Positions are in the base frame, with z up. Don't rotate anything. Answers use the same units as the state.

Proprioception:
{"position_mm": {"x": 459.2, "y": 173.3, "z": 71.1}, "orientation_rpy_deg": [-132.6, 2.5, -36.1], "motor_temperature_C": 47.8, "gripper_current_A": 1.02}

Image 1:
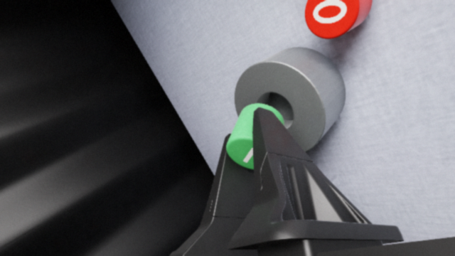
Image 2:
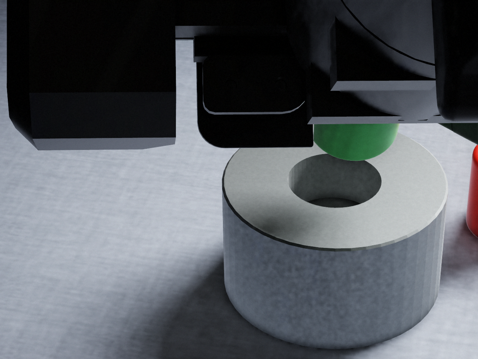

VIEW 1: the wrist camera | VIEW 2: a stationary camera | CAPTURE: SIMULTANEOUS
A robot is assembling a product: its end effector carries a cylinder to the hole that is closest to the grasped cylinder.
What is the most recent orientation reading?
[-132.6, 2.5, -36.1]
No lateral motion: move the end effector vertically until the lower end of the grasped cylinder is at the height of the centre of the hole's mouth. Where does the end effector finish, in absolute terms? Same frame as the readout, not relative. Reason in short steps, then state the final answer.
Now at {"x": 459.2, "y": 173.3, "z": 71.1}
Move by {"x": 0.0, "y": 0.0, "z": -20.2}
x: 459.2 + 0.0 = 459.2
y: 173.3 + 0.0 = 173.3
z: 71.1 - 20.2 = 50.9
Answer: {"x": 459.2, "y": 173.3, "z": 50.9}
